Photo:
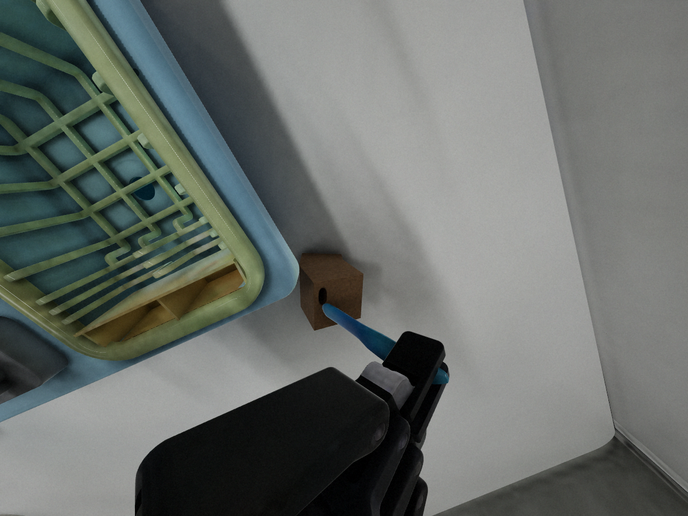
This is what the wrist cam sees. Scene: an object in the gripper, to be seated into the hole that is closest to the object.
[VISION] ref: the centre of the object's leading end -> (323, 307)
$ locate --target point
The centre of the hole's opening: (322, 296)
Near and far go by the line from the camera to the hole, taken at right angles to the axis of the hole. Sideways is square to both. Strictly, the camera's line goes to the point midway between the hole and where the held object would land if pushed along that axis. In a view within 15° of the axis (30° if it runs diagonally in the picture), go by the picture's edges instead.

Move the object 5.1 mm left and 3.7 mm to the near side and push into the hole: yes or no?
No. That move goes the wrong way. Swing the object's rear end 13° left, pivoting on its leading end. Shift the object 5.1 mm right and 3.7 mm to the near side. Then push it straight in.
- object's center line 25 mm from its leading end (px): (341, 318)
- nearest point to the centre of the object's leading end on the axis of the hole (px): (325, 300)
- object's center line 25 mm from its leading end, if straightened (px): (335, 324)
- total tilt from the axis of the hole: 13°
